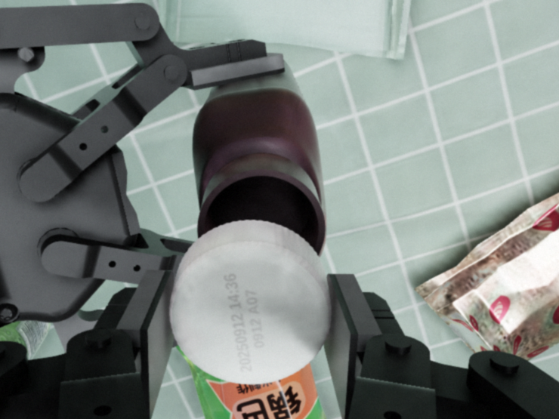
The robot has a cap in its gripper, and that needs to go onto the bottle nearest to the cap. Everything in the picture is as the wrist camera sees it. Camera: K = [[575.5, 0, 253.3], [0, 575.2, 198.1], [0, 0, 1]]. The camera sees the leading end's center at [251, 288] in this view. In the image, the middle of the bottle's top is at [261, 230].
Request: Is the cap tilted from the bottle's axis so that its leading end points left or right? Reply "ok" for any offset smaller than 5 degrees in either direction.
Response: ok
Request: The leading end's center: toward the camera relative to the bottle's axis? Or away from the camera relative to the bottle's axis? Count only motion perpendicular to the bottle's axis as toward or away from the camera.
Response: away
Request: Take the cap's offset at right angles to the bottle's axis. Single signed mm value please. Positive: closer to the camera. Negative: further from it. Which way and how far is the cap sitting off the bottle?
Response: -16
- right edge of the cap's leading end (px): [327, 288]
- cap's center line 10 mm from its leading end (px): [250, 308]
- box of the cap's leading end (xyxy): [175, 218, 327, 352]
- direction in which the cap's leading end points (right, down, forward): [0.01, -0.35, 0.94]
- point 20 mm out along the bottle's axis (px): [262, 262]
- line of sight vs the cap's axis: 29 degrees
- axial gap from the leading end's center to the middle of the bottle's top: 3 mm
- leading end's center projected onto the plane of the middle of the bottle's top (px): [251, 283]
